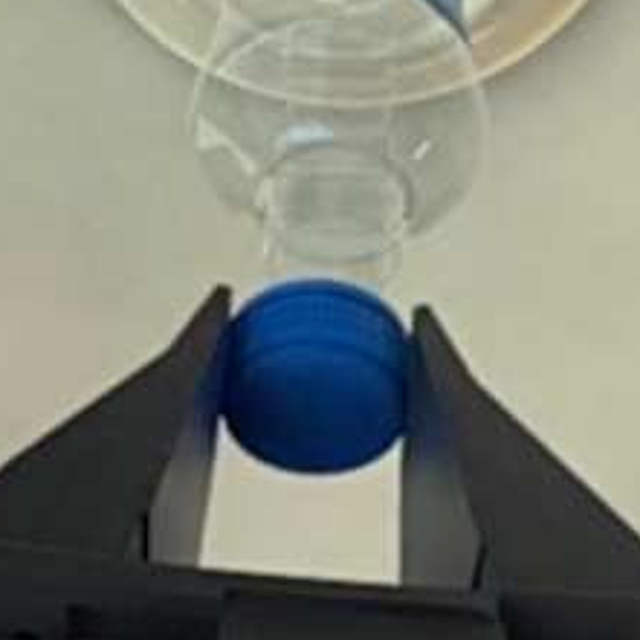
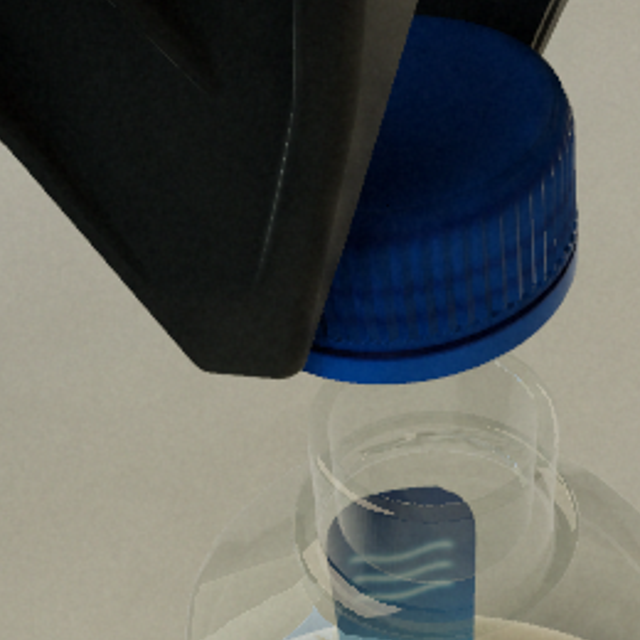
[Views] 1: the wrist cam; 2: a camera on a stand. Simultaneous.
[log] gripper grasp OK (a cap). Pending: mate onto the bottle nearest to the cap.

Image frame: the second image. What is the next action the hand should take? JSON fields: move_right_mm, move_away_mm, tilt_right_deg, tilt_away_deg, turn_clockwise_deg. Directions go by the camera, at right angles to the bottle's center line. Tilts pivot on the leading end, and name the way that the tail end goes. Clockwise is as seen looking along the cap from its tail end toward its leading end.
{"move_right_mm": 2.6, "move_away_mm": 1.2, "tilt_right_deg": 4, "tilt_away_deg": -2, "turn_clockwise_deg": 0}
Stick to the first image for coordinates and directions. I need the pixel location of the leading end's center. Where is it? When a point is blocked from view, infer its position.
[317, 348]
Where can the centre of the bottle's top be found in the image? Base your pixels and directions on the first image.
[333, 263]
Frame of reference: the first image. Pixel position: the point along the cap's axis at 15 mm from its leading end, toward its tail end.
[314, 412]
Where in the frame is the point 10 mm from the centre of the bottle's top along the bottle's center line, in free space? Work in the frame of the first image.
[331, 301]
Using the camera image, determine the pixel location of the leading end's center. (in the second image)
[400, 263]
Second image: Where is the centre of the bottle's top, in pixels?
[432, 421]
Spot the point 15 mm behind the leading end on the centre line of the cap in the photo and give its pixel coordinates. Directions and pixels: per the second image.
[383, 122]
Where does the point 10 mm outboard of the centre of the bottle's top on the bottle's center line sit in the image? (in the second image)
[430, 354]
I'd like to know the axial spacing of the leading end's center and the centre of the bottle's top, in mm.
23.0 mm
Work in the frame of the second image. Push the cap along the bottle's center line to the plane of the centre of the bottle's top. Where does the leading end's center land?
[408, 430]
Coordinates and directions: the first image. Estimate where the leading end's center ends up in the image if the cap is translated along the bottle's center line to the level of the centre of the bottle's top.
[321, 256]
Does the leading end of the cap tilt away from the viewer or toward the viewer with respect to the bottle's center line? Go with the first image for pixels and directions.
away
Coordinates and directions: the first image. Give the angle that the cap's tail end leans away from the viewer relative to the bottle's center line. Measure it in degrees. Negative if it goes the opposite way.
-4
